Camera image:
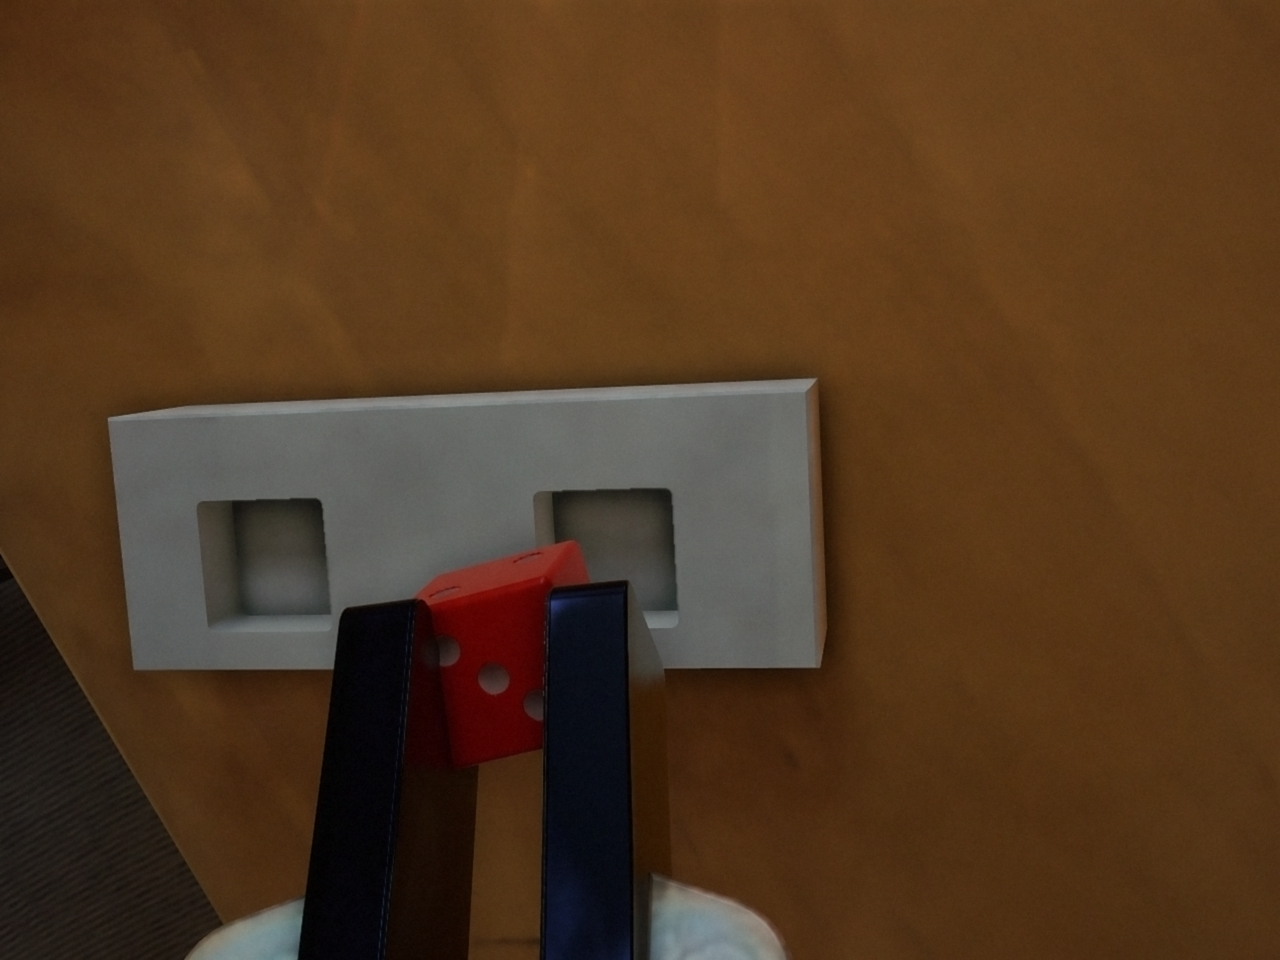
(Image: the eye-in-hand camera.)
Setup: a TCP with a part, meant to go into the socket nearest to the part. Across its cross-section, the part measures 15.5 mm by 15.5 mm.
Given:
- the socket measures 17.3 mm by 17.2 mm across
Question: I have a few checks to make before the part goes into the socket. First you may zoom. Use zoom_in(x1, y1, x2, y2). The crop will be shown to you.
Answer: zoom_in(380, 470, 740, 830)
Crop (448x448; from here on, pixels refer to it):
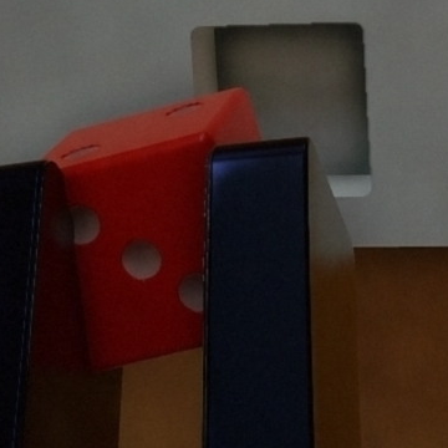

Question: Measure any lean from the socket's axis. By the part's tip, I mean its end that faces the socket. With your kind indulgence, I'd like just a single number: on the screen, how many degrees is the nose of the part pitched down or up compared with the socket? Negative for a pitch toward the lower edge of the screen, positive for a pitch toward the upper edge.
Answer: +3°

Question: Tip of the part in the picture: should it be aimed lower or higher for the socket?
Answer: lower

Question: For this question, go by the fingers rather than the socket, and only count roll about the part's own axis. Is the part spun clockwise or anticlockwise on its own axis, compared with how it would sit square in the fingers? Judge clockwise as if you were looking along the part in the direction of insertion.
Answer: Anticlockwise

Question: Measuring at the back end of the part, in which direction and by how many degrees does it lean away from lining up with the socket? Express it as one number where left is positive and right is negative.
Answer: -3°

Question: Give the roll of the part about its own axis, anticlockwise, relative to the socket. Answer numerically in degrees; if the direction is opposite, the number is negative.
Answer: +13

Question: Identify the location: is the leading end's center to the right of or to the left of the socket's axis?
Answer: Left

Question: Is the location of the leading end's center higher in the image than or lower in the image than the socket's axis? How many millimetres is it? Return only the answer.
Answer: Lower, 1.5 mm

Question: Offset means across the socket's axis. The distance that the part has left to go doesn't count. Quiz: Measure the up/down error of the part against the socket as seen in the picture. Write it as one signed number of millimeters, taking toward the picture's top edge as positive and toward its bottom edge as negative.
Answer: -1.5 mm

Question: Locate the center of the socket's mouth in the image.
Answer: (280, 111)

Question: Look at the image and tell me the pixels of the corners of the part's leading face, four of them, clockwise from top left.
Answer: (67, 130), (247, 83), (302, 264), (123, 307)

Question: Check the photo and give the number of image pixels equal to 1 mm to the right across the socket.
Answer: 10.0

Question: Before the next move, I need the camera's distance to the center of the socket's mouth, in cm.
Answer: 16.1 cm

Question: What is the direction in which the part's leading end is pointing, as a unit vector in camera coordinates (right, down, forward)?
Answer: [0.13, -0.18, 0.98]

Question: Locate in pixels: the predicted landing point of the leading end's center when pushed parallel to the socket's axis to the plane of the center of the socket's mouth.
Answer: (261, 126)

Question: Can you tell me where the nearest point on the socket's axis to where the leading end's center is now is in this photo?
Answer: (206, 179)
